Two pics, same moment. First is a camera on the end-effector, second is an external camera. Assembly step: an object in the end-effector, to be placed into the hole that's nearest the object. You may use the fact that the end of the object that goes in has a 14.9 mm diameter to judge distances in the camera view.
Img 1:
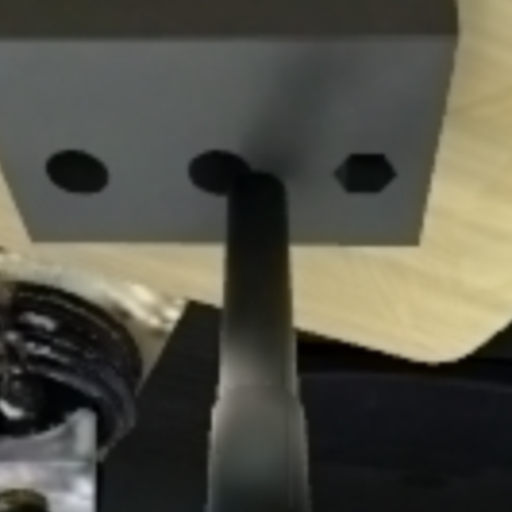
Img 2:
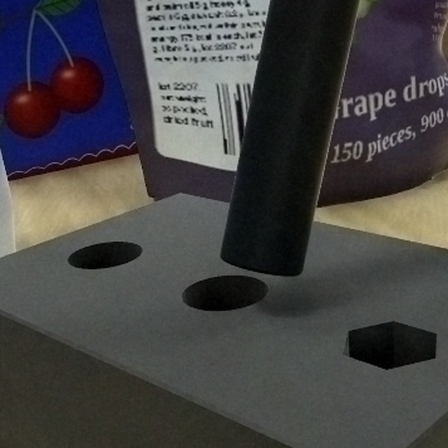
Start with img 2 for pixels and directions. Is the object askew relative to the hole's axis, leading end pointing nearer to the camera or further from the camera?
Nearer
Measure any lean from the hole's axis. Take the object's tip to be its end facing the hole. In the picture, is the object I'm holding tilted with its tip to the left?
Yes
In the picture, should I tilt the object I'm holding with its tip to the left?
No
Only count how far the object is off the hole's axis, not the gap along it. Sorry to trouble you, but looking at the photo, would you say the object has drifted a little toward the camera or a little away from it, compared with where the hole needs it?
toward
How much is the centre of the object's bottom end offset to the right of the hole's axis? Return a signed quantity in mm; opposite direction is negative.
+6.9
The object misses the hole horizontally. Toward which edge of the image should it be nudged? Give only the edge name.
left
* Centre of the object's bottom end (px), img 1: (257,196)
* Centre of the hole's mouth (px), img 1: (219,173)
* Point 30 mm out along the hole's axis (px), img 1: (211,269)
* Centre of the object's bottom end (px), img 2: (260,266)
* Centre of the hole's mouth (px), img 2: (225,292)
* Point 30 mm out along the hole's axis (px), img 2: (209,135)
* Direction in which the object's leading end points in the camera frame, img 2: [-0.20, 0.97, 0.13]
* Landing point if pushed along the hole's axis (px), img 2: (263,304)
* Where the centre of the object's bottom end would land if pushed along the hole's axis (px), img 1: (258,174)
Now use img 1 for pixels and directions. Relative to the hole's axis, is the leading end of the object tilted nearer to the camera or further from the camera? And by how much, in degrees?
20° further
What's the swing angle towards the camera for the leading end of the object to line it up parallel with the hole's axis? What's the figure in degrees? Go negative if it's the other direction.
+20
